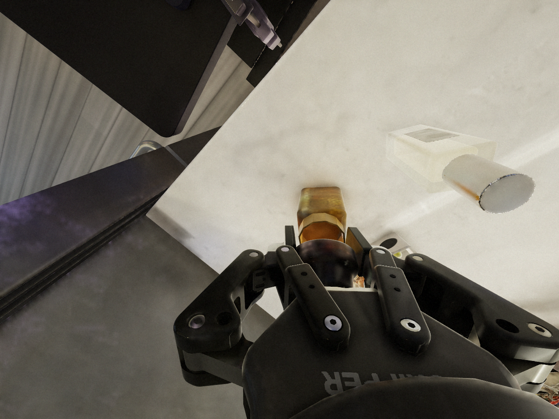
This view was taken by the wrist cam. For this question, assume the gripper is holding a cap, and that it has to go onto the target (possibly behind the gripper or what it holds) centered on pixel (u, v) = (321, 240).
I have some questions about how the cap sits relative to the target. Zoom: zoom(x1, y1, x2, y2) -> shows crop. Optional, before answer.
zoom(280, 200, 390, 310)
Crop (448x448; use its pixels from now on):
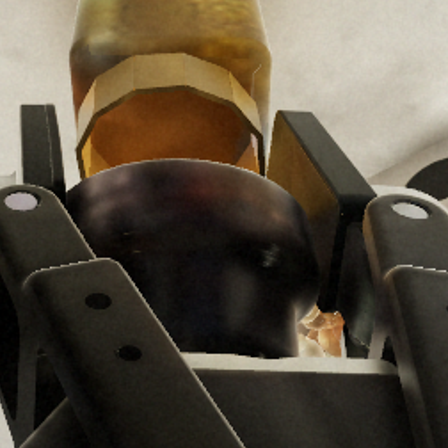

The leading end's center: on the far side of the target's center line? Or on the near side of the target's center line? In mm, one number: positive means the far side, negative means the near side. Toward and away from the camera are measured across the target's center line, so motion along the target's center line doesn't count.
-3.0

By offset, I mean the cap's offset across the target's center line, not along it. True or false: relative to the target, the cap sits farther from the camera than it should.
False

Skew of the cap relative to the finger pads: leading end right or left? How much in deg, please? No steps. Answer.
3.8° right

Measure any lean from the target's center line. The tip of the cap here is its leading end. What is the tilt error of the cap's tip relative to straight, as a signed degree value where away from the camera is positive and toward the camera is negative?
-14.7°
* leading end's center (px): (173, 225)
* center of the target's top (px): (169, 163)
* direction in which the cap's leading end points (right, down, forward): [0.09, -0.70, 0.71]

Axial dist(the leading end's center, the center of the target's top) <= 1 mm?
no
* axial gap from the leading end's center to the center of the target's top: 22.0 mm
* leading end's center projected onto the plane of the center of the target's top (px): (169, 151)
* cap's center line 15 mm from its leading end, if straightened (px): (177, 286)
